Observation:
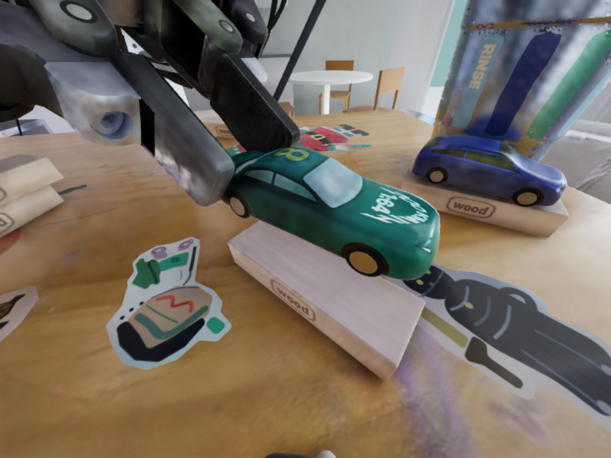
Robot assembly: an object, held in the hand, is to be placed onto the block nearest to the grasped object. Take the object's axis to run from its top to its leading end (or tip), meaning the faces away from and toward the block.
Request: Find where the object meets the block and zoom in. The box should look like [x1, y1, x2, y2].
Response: [140, 88, 510, 458]
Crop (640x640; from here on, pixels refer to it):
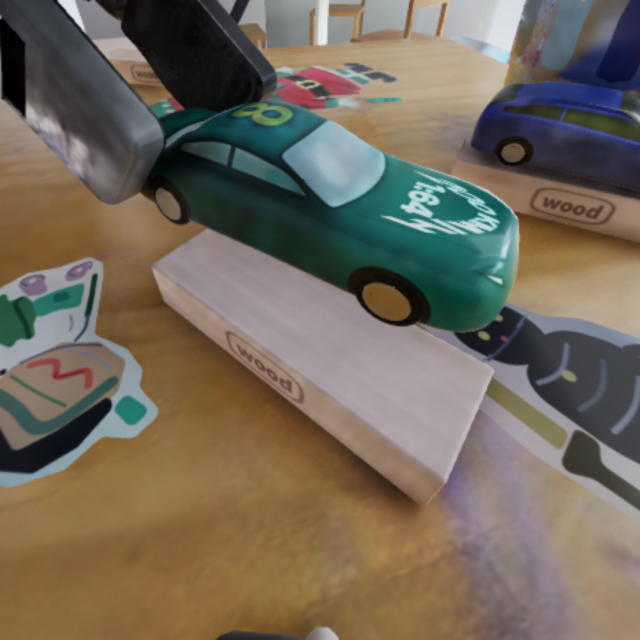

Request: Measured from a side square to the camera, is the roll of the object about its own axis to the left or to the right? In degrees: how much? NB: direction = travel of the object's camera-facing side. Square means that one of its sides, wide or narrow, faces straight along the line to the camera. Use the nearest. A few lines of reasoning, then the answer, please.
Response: Across its leading end, its midline runs from (182, 181) to (462, 292)
Square to the camera, that would run from (138, 222) to (458, 231)
So it's rolled about 31° to the left
Answer: Left, 31 degrees

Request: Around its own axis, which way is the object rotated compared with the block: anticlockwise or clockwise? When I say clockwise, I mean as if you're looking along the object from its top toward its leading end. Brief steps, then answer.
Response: Across its leading end, its midline runs from (182, 181) to (462, 292)
Matched to the block, that would run from (193, 176) to (456, 305)
So it's rolled about 6° anticlockwise
Answer: Anticlockwise

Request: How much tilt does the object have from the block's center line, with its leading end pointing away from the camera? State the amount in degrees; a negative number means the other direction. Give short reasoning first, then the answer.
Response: If it were straight, the object would be seen about 51° from end-on
It's seen about 53° from end-on
Its top leans 53 - 51 = 2° further from the camera, so its leading end points nearer to the camera
Answer: -2

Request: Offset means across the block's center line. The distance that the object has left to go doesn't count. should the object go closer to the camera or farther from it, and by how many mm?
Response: closer to the camera, 5.5 mm

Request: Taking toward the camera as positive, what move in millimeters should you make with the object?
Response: 5.5 mm

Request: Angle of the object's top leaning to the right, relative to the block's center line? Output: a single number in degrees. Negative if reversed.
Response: 1

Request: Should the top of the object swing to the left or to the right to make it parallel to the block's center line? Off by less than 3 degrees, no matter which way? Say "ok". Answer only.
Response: ok
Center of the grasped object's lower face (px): (296, 227)
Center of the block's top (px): (297, 308)
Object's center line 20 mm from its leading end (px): (299, 128)
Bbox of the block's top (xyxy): [147, 217, 497, 486]
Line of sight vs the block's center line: 38 degrees
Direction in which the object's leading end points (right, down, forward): [0.00, 0.77, 0.64]
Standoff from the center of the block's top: 18.6 mm
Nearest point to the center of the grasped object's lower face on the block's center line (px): (298, 245)
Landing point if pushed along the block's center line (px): (296, 289)
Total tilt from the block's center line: 2 degrees
